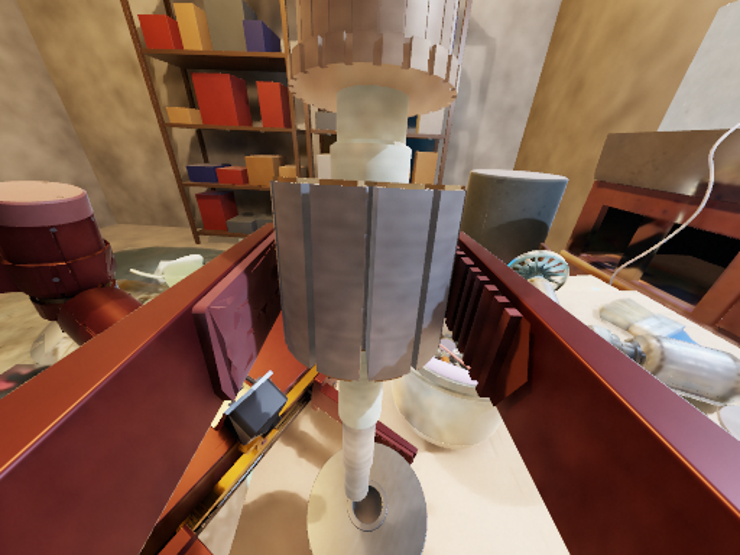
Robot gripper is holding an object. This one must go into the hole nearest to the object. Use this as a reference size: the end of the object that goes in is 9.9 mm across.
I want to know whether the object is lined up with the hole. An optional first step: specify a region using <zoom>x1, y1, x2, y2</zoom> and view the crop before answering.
<zoom>290, 405, 440, 555</zoom>
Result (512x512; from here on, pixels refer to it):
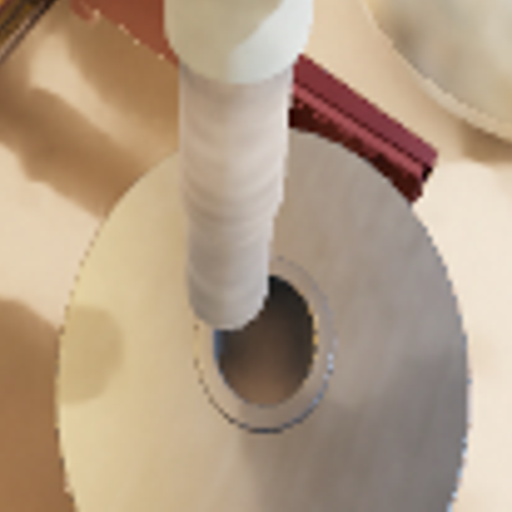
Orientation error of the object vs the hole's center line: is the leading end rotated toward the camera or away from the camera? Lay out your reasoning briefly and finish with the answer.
If it were straight, the object would be seen about 21° from end-on
It's seen about 29° from end-on
Its top leans 29 - 21 = 8° away from the camera, so its leading end points toward the camera
Final answer: Toward
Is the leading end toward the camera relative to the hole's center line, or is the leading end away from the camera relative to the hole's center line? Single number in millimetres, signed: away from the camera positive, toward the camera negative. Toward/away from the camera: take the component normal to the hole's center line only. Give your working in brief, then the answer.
Leading end at (226, 286), hole at (264, 336)
Gap along the axis ≈ 19.2 mm
Pushed straight in, it lands at (224, 354)
Its miss has a component of 21.0 px toward the camera
Scale that way ≈ 9.48 px/mm
Offset = 21.0 / 9.48 = 2.2 mm
Final answer: -2.2
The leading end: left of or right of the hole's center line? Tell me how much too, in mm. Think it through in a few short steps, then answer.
Leading end at (226, 286), hole at (264, 336)
Gap along the axis ≈ 19.2 mm
Pushed straight in, it lands at (224, 354)
Its miss has a component of 39.2 px left
Scale that way ≈ 7.46 px/mm
Offset = 39.2 / 7.46 = 5.3 mm
Final answer: Left, 5.3 mm
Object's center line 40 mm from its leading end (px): (236, 51)
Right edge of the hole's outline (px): (315, 339)
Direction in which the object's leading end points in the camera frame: [-0.05, 0.93, 0.36]
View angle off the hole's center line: 19°
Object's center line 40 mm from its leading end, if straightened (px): (231, 98)
